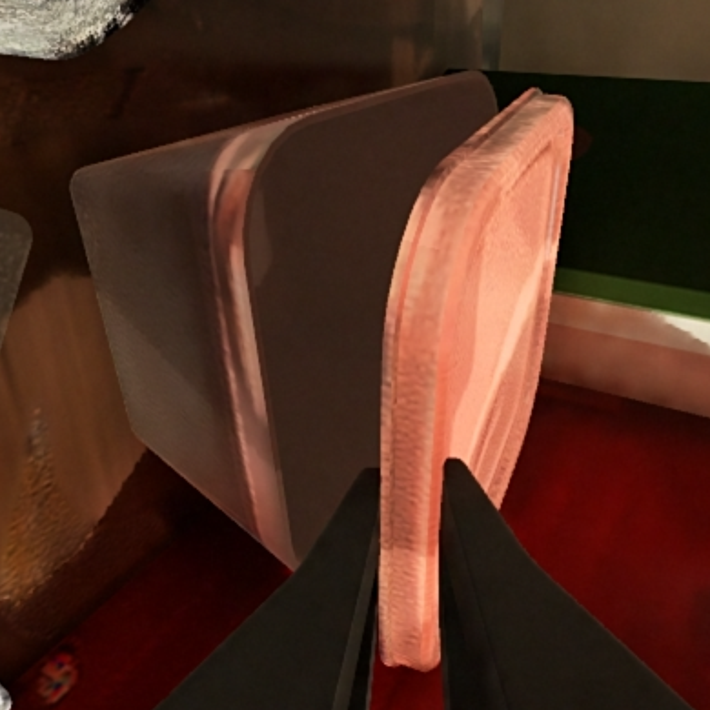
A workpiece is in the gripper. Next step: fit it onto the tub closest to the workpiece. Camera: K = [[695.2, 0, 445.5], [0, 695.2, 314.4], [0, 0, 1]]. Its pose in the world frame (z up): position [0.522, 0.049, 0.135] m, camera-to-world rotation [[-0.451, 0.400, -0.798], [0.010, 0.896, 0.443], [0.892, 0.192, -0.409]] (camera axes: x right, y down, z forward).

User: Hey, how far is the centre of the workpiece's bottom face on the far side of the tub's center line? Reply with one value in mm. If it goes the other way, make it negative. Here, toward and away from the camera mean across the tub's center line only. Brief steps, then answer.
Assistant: Leading end at (473, 353), tub at (411, 308)
Gap along the axis ≈ 15.9 mm
Pushed straight on, it lands at (412, 338)
Its miss has a component of 8.0 px away from the camera
Scale that way ≈ 1.93 px/mm
Offset = 8.0 / 1.93 = 4.1 mm
Answer: +4.1
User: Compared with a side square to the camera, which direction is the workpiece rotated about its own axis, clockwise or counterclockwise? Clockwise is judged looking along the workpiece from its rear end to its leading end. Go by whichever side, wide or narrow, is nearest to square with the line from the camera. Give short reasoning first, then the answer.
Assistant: Across its leading end, its midline runs from (459, 522) to (494, 117)
Square to the camera, that would run from (424, 584) to (522, 128)
So it's rolled about 33° counterclockwise
Answer: Counterclockwise
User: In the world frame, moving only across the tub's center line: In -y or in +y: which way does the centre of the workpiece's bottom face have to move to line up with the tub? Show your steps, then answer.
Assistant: Move down in the image ≈ -6.8 mm, along [0.51, 0.86, 0.00]
Move away from the camera ≈ -4.2 mm, along [-0.86, 0.51, 0.00]
y: -6.8 × 0.86 + -4.2 × 0.51 = -8.0 mm
Answer: -y
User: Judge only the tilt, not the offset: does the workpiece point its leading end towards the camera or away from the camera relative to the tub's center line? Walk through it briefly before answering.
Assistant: Leading end at (473, 353)
10 mm back along its center line: (516, 362)
If it were straight, that would be at (515, 362)
The difference has a component of 2.3 px away from the camera
At about 1.38 px/mm, that's 2.3 / 1.38 = 1.7 mm
Its rear end leans asin(1.7 / 10) = 10° that way, so its leading end points towards the camera
Answer: Towards
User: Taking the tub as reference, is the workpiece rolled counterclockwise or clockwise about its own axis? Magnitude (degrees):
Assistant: Counterclockwise, 1°
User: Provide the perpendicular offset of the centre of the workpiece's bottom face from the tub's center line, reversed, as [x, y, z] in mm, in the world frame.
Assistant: [0.1, -8.0, 0.0]
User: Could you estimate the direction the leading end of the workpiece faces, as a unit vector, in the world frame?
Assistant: [0.15, -0.08, -0.99]
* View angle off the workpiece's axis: 79°
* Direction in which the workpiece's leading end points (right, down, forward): [-0.95, -0.19, 0.25]
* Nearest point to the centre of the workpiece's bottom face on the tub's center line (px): (473, 321)
